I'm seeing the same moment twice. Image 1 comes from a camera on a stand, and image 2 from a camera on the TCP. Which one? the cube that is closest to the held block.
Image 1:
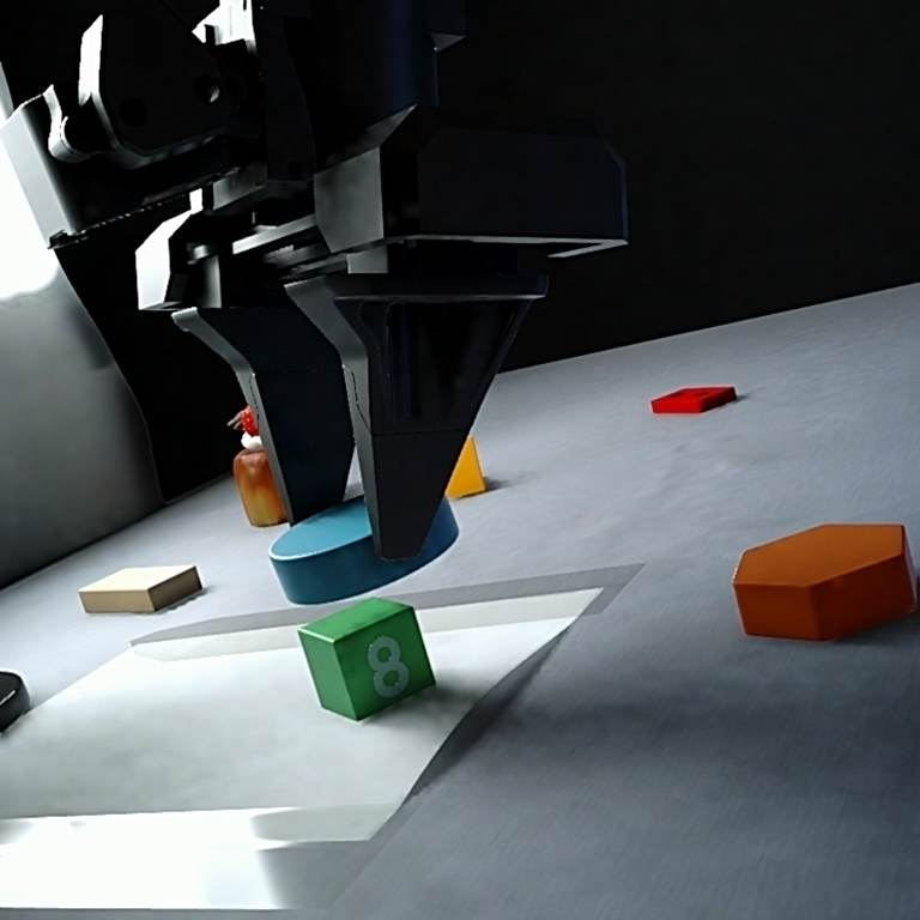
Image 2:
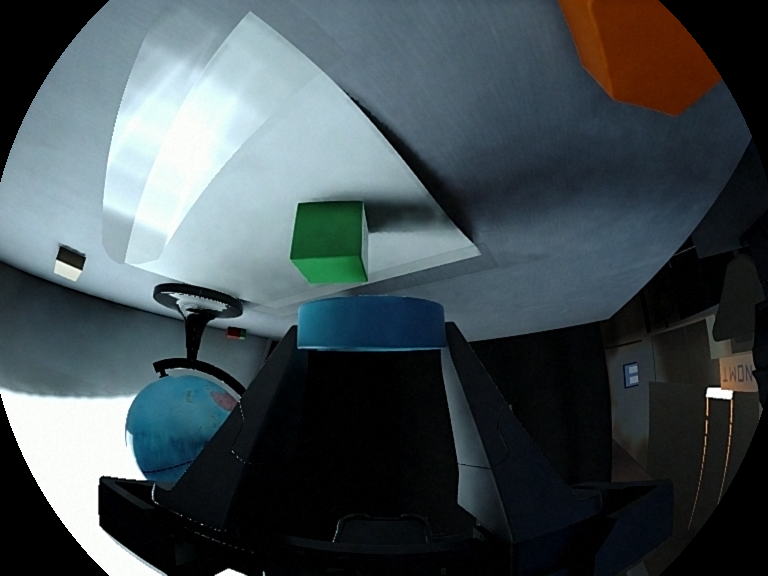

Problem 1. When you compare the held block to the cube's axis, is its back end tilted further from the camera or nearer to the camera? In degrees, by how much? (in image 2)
Further, 5°

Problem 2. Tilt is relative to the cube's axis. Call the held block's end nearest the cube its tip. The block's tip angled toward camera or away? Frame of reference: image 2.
toward

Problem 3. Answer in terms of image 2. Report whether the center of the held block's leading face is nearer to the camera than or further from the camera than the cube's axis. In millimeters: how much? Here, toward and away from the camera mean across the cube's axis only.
Nearer, 6.4 mm

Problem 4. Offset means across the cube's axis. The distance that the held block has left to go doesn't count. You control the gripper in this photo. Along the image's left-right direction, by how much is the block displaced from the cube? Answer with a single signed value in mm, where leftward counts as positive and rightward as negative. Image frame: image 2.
-15.3 mm

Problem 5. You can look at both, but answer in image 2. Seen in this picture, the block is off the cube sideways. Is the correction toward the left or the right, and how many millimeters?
Toward the left, 15.3 mm

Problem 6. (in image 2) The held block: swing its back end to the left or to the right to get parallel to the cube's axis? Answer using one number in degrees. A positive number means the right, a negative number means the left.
-1
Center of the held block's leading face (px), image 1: (373, 563)
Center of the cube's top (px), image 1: (354, 617)
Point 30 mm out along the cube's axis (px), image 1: (323, 520)
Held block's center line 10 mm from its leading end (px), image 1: (360, 531)
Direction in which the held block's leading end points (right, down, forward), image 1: [0.34, 0.92, 0.21]
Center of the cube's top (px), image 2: (331, 272)
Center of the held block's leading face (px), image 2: (371, 310)
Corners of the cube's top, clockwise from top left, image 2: (287, 259), (361, 256), (368, 283), (308, 284)
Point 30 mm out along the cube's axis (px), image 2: (328, 348)
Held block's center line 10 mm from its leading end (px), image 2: (371, 338)
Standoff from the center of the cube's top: 16.6 mm
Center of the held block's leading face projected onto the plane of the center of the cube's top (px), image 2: (371, 267)
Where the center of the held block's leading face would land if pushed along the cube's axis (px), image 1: (390, 619)

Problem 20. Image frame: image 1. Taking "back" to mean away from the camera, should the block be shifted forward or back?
back

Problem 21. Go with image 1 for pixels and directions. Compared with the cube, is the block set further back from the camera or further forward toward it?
Further forward
